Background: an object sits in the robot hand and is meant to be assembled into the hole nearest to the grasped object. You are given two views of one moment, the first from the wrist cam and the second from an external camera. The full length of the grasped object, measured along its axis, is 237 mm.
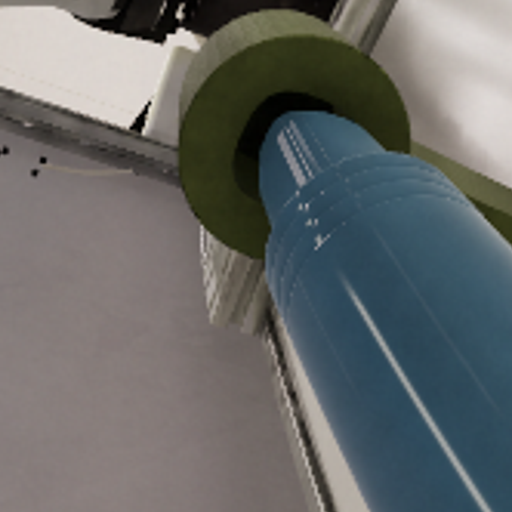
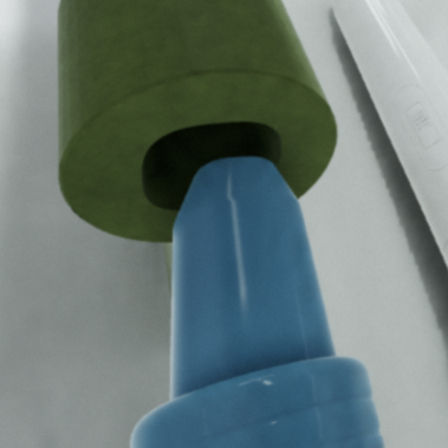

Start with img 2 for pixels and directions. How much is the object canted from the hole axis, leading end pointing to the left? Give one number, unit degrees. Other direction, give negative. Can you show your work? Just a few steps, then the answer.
Leading end at [233, 179]
30 mm back along its center line: [252, 353]
If it were straight, that would be at [275, 336]
The difference has a component of 26.7 px to the left
At about 7.26 px/mm, that's 26.7 / 7.26 = 3.7 mm
Its rear end leans asin(3.7 / 30) = 7° that way, so its leading end points to the right
Answer: -7

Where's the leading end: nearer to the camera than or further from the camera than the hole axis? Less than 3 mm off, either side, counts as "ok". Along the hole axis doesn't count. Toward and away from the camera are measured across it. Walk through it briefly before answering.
Img 2: leading end at [233, 179], hole at [215, 168]
Img 1: leading end at [304, 147], hole at [296, 154]
Let g be the gap along the axis, d the offset away from img 2's camera, and s the offset to the right in img 2
s ≈ 2.6 mm
In img 2 it looks 2.7 mm out along the axis: 0.79 g + 0.62 d - 0.01 s = 2.7
In img 1 it looks 1.8 mm across the axis (right is positive): 0.8 d + 0.6 s = 1.8
Solving: g = 3.2 mm, d = 0.3 mm
Answer: ok

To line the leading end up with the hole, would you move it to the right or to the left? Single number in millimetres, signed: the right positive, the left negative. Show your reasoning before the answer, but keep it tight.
Leading end at [233, 179], hole at [215, 168]
Gap along the axis ≈ 3.3 mm
Pushed straight in, it lands at [230, 165]
Its miss has a component of 15.3 px to the right
Scale that way ≈ 5.83 px/mm
Offset = 15.3 / 5.83 = 2.6 mm
Answer: -2.6

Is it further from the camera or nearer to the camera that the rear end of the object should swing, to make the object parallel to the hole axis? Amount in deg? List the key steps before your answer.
If it were straight, the object would be seen about 53° from end-on
It's seen about 62° from end-on
Its rear end leans 62 - 53 = 9° further from the camera, so its leading end points nearer to the camera
Answer: nearer, 9 deg
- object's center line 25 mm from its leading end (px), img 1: [343, 211]
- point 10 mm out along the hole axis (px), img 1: [304, 170]
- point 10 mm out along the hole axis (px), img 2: [225, 212]
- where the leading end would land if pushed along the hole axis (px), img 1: [301, 142]

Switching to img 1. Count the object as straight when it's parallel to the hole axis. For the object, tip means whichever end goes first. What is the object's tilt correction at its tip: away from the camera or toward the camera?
The tip needs 11° away from the camera.

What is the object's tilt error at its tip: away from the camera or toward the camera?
The tip is off by 11° toward the camera.

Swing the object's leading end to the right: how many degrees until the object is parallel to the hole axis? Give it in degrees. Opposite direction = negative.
2
